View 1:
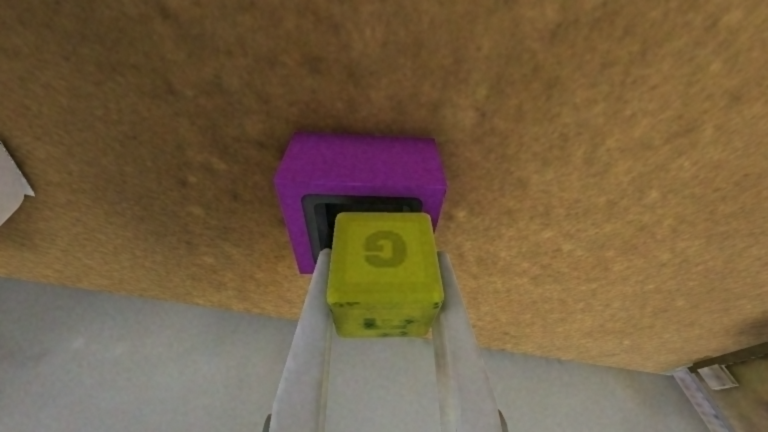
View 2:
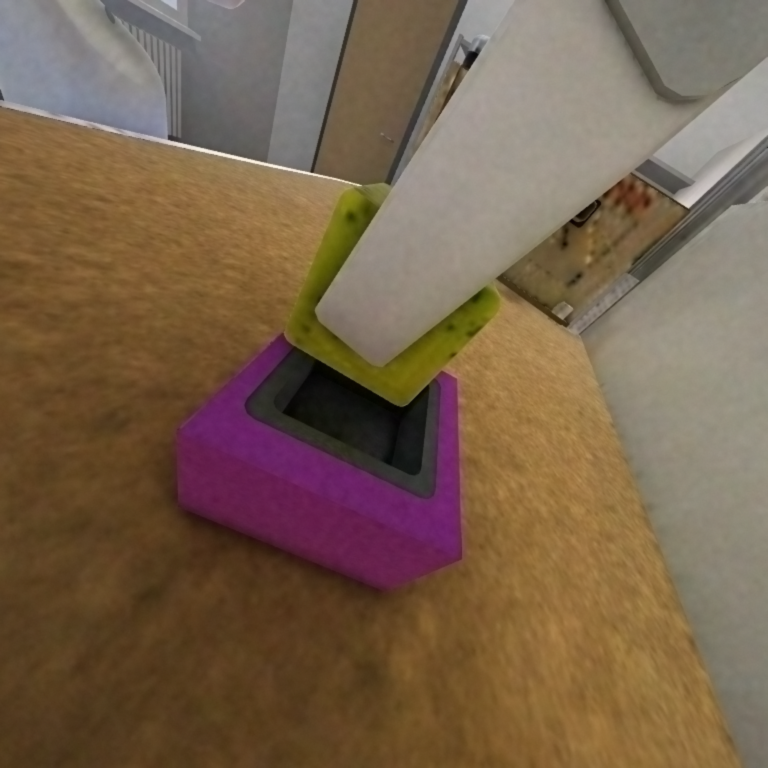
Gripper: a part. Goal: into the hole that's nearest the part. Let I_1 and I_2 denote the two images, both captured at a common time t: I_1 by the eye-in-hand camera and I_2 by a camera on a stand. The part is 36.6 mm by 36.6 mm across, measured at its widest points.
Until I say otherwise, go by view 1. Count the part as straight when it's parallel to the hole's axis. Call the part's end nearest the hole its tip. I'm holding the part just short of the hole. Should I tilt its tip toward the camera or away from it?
Away from the camera.
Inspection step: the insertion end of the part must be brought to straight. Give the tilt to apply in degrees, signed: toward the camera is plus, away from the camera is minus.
-4.6°
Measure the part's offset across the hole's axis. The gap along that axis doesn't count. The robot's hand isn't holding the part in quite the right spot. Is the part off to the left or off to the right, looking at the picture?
It's off to the right.
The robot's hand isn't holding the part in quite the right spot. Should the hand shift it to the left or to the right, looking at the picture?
It should shift it to the left.
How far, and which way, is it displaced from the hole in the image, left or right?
8.9 mm right
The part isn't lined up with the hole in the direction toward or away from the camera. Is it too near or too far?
Too near
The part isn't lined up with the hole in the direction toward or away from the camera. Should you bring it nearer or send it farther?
Farther
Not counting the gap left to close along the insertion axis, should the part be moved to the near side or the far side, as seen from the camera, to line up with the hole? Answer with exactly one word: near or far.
far
